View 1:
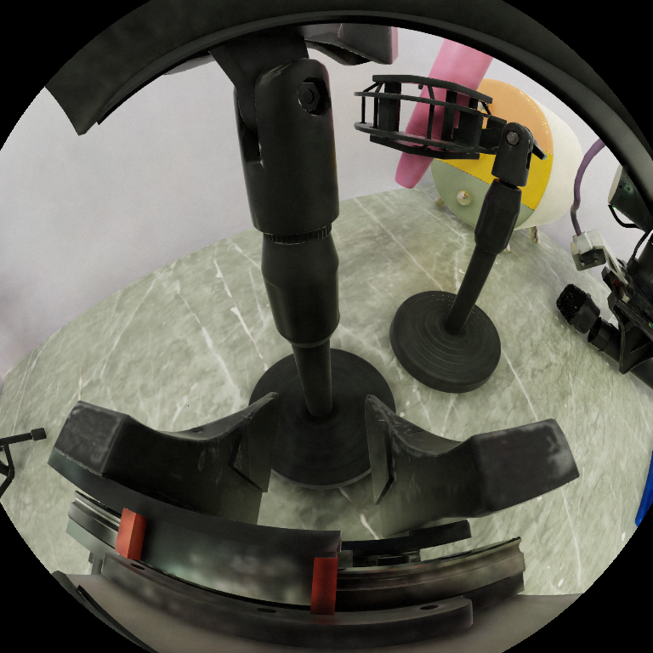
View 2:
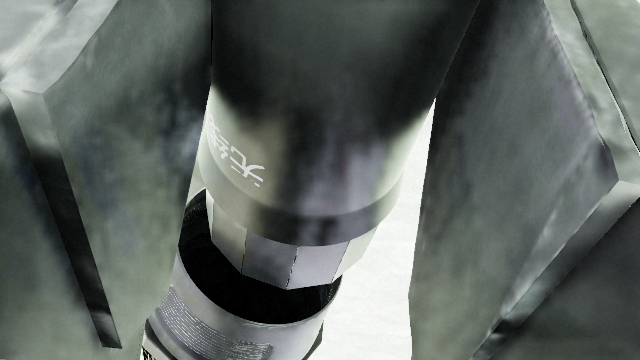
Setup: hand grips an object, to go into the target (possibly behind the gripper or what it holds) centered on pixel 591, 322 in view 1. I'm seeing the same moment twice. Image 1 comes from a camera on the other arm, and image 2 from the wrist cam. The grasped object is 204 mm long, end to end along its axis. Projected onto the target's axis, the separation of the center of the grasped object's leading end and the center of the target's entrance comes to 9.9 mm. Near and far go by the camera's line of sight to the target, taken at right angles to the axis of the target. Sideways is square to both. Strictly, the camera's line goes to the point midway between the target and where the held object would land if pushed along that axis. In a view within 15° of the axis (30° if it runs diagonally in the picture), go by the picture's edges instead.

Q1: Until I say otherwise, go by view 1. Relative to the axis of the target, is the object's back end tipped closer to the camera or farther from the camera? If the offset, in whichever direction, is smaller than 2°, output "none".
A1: Farther
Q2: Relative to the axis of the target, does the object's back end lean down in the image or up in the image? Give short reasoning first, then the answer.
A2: Leading end at (594, 329)
30 mm back along its center line: (609, 340)
If it were straight, that would be at (607, 345)
The difference has a component of 4.6 px up in the image
At about 0.73 px/mm, that's 4.6 / 0.73 = 6.3 mm
Its back end leans asin(6.3 / 30) = 12° that way, so its leading end points down in the image
Answer: Up
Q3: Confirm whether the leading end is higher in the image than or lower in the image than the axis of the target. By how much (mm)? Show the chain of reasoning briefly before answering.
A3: Leading end at (594, 329), target at (591, 322)
Gap along the axis ≈ 9.9 mm
Pushed straight in, it lands at (589, 324)
Its miss has a component of 3.1 px down in the image
Scale that way ≈ 0.73 px/mm
Offset = 3.1 / 0.73 = 4.2 mm
Answer: 4.2 mm lower
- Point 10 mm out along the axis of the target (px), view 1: (596, 327)
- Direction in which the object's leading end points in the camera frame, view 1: [-0.72, -0.45, 0.53]
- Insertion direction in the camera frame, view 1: [-0.56, -0.65, 0.51]
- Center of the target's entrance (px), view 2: (263, 246)
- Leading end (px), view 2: (290, 213)
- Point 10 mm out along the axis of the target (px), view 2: (277, 221)
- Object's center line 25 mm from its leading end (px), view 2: (306, 143)
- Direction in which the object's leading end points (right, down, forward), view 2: [-0.16, 0.58, 0.80]
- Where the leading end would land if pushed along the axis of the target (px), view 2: (276, 237)
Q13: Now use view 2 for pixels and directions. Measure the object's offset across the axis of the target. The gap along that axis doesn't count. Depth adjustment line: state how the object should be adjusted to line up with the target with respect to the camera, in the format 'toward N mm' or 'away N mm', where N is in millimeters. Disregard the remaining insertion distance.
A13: toward 4.1 mm
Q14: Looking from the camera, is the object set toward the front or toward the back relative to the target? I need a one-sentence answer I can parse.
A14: It is set toward the back.
